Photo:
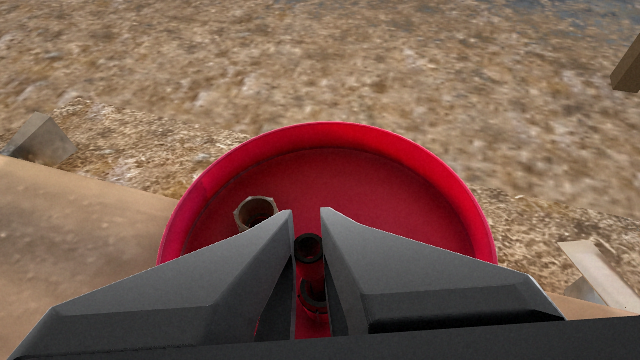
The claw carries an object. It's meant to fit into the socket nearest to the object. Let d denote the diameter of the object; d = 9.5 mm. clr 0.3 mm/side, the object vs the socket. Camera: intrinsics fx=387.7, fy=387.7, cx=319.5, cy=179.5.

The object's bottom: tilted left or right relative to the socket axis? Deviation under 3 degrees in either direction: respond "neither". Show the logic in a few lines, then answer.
Bottom at (311, 266)
10 mm back along its center line: (309, 254)
If it were straight, that would be at (309, 252)
The difference has a component of 0.0 px left
At about 3.39 px/mm, that's 0.0 / 3.39 = 0.0 mm
Its tail end leans asin(0.0 / 10) = 0° that way
Answer: neither

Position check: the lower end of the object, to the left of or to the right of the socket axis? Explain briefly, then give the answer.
Bottom at (311, 266), socket at (321, 286)
Gap along the axis ≈ 6.3 mm
Pushed straight in, it lands at (312, 274)
Its miss has a component of 7.1 px left
Scale that way ≈ 3.07 px/mm
Offset = 7.1 / 3.07 = 2.3 mm
Answer: left

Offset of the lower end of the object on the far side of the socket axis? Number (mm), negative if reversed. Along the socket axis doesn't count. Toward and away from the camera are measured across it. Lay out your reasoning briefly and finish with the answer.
Bottom at (311, 266), socket at (321, 286)
Gap along the axis ≈ 6.3 mm
Pushed straight in, it lands at (312, 274)
Its miss has a component of 13.1 px to the far side
Scale that way ≈ 2.93 px/mm
Offset = 13.1 / 2.93 = 4.5 mm
Answer: 4.5

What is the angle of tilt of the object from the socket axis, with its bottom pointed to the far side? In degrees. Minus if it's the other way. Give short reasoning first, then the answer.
If it were straight, the object would be seen about 24° from end-on
It's seen about 21° from end-on
Its tail end leans 24 - 21 = 3° to the near side, so its bottom points to the far side
Answer: 3

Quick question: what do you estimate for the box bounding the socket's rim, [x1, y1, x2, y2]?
[305, 271, 336, 301]

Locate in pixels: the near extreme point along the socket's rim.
(322, 301)

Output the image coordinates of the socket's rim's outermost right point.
(336, 284)

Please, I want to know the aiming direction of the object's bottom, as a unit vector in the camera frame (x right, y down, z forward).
[0.03, 0.55, 0.84]

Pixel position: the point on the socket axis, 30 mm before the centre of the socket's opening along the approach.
(316, 243)
